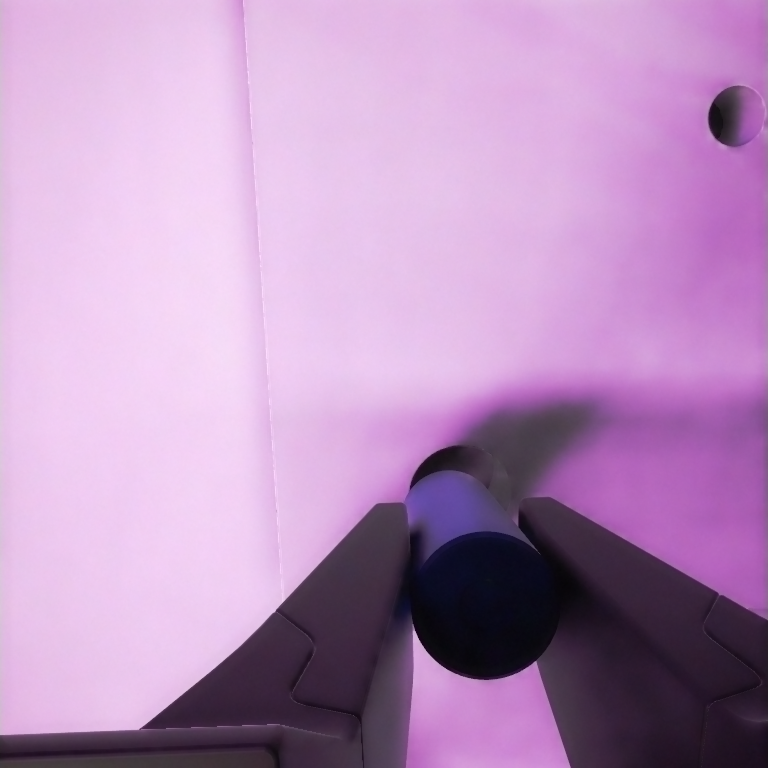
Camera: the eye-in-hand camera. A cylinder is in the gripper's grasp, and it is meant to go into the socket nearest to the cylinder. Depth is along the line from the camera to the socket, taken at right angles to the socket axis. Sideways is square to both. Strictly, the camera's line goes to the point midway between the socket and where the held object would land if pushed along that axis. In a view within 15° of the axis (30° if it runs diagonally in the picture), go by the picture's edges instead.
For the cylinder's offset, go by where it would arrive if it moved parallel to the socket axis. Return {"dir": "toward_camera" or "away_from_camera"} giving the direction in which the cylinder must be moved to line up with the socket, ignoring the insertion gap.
{"dir": "toward_camera"}

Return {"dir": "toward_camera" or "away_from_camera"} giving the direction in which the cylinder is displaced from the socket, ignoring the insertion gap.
{"dir": "away_from_camera"}

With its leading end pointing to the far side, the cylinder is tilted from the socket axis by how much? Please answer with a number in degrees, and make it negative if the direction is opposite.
11

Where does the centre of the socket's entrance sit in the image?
(460, 494)

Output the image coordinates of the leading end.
(448, 517)

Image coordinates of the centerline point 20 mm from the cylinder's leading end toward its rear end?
(460, 544)

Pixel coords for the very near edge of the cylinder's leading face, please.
(429, 474)

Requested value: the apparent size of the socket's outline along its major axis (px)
101

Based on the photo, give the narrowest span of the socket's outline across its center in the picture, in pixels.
95

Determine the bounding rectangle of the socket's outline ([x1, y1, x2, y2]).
[410, 446, 509, 542]

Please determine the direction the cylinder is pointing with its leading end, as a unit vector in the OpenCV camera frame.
[0.00, -0.03, 1.00]

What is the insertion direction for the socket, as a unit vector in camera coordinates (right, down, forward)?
[-0.07, -0.21, 0.98]

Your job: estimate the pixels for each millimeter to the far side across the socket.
5.7

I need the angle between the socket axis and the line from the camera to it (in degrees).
22

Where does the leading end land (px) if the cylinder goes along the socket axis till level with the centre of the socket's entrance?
(446, 511)

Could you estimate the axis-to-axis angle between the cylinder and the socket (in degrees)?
11
